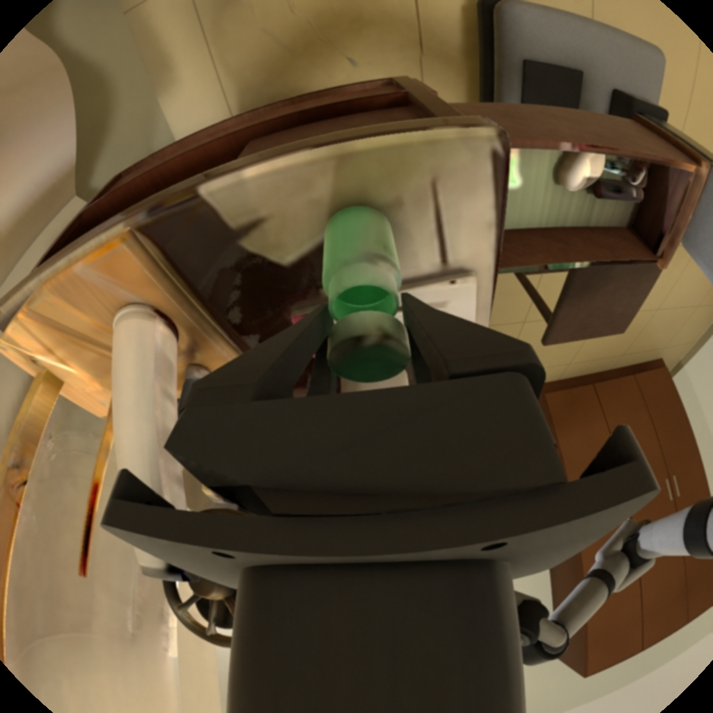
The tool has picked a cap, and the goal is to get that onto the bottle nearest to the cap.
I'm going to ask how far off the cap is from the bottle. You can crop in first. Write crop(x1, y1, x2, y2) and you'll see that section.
crop(280, 220, 440, 380)
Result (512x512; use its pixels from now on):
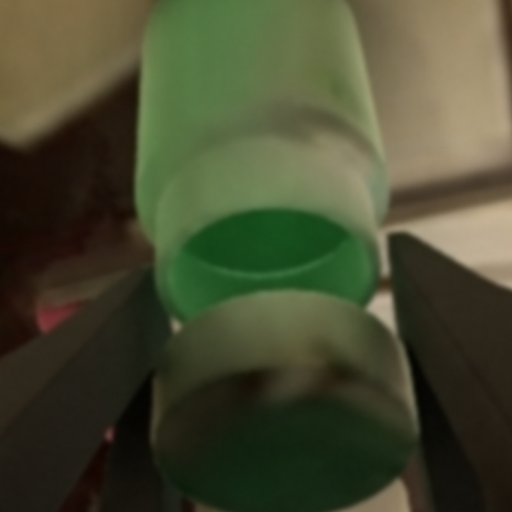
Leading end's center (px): (281, 376)
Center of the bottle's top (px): (269, 283)
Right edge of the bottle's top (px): (384, 275)
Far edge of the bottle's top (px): (275, 354)
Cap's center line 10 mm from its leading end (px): (285, 445)
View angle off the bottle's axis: 47.7°
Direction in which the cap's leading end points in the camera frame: [-0.02, -0.80, 0.60]
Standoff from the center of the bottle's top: 3.4 mm
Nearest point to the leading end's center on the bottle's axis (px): (271, 306)
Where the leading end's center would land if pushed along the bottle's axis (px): (279, 353)
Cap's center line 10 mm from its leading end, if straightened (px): (286, 448)
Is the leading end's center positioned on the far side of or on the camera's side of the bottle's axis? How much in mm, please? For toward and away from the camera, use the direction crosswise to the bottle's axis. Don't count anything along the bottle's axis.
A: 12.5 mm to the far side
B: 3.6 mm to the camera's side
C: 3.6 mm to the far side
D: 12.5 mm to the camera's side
A
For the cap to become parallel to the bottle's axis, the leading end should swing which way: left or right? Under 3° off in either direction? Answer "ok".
ok
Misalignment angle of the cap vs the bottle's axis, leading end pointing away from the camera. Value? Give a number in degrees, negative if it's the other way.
2.7
